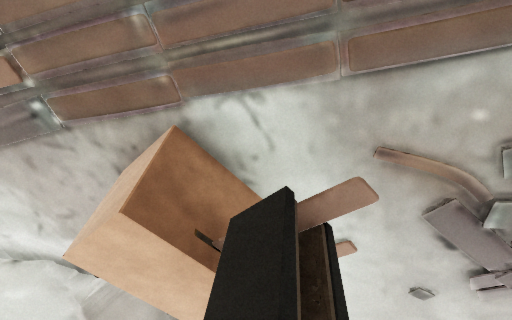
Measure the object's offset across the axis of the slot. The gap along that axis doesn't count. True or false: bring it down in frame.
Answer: False

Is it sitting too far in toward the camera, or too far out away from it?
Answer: Too far out away from it

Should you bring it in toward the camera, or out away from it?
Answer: In toward the camera

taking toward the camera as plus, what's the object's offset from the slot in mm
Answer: -2 mm

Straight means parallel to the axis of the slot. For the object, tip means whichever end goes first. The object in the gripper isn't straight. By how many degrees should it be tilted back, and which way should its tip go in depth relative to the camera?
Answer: 2°, tip toward the camera

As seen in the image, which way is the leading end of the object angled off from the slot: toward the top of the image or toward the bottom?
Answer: top

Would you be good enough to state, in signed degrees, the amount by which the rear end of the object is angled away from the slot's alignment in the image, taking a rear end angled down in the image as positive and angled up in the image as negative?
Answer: +2°
